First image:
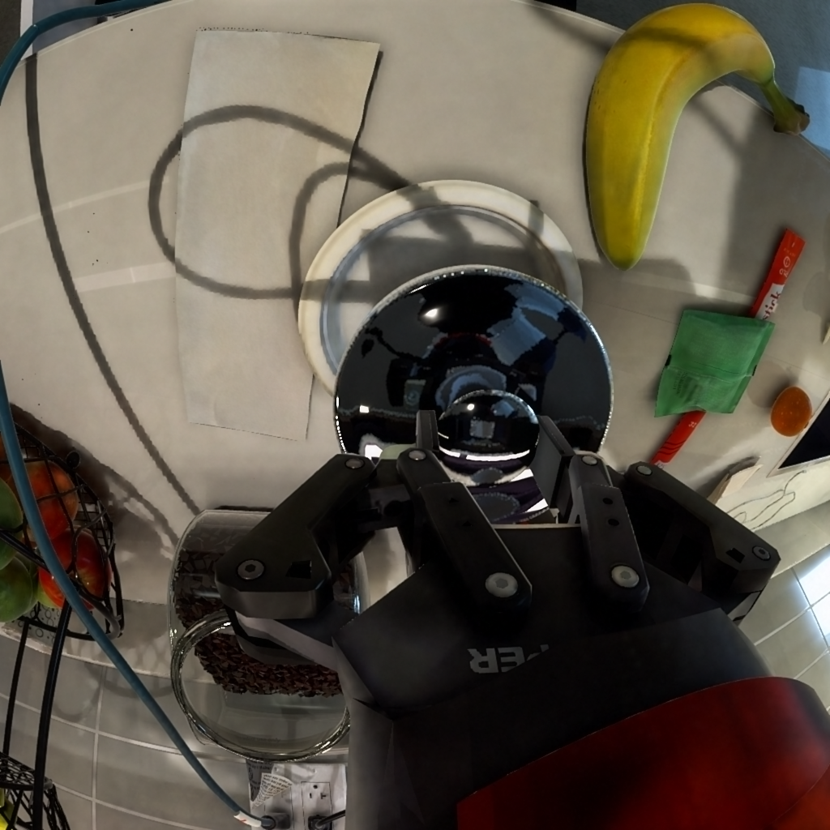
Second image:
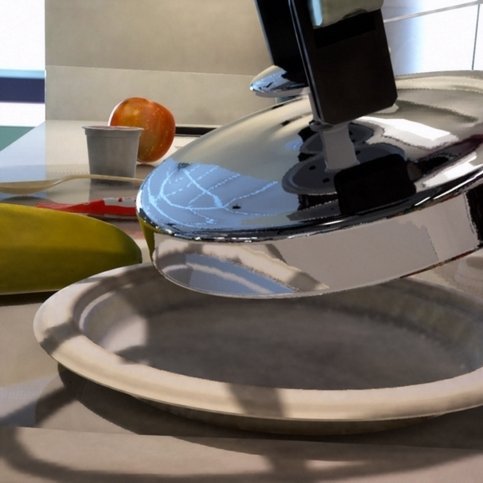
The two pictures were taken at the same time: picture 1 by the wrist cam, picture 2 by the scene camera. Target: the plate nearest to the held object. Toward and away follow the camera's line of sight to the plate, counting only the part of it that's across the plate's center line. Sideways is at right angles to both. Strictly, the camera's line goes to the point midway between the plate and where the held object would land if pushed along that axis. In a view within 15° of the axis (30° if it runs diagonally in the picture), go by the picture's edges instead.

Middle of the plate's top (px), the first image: [450, 328]
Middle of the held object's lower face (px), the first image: [474, 403]
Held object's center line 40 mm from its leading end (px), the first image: [486, 440]
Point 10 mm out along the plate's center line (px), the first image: [453, 339]
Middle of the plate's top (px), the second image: [285, 308]
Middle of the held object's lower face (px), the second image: [348, 195]
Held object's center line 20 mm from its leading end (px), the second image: [334, 135]
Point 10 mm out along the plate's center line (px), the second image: [287, 276]
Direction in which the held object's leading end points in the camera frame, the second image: [0.27, 0.88, 0.38]
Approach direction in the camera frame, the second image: [-0.04, 0.98, 0.20]
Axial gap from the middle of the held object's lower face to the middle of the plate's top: 34.7 mm
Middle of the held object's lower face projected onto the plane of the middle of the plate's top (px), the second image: [341, 300]
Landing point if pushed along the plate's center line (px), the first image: [459, 361]

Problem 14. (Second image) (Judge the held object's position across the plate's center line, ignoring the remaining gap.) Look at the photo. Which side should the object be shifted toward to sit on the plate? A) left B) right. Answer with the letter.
A

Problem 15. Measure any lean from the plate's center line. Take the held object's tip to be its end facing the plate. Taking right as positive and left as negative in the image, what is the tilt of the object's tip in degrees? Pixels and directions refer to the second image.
16°

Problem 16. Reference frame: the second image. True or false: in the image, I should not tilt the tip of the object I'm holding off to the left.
False

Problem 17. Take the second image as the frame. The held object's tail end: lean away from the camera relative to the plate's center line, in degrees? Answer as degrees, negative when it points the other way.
-14

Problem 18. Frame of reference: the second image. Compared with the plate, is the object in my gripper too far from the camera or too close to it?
It's too far from the camera.

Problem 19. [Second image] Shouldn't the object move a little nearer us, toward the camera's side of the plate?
Yes
